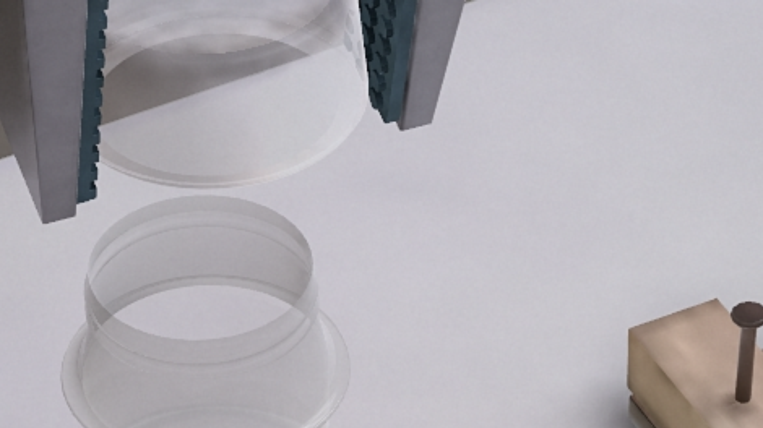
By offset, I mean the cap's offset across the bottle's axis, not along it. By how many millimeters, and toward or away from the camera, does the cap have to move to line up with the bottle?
3.7 mm away from the camera.

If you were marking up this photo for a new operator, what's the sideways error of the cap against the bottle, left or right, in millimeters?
Right, 3.3 mm

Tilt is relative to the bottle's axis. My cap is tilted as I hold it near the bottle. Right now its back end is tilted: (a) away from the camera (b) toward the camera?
a
